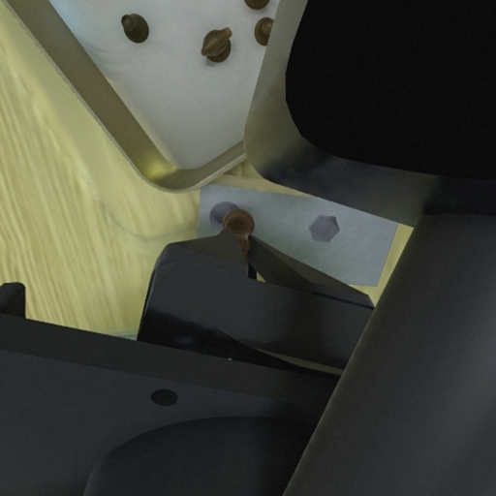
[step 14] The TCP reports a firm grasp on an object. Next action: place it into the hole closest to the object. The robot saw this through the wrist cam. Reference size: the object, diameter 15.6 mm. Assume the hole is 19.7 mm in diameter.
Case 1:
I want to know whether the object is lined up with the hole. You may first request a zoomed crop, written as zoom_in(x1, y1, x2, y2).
zoom_in(170, 140, 300, 270)
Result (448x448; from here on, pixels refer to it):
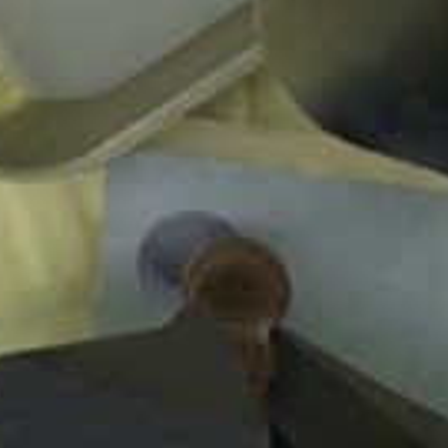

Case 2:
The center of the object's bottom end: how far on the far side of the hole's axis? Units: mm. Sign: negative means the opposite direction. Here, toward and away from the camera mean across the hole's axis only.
-9.4

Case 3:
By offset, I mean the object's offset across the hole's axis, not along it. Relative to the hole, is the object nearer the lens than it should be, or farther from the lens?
Nearer

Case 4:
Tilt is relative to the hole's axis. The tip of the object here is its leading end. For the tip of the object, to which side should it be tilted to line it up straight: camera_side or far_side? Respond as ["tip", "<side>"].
["tip", "far_side"]

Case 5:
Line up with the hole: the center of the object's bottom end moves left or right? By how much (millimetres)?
6.8 mm left

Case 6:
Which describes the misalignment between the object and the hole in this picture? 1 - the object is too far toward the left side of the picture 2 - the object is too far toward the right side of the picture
2
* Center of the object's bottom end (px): [236, 284]
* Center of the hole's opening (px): [193, 265]
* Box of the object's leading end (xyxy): [182, 234, 290, 331]
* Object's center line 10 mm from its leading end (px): [236, 319]
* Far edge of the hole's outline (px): [192, 318]
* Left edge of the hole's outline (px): [136, 263]
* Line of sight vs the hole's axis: 19°
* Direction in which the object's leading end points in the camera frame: [-0.02, -0.53, 0.84]
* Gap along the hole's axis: 34.6 mm
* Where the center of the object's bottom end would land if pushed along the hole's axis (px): [234, 214]
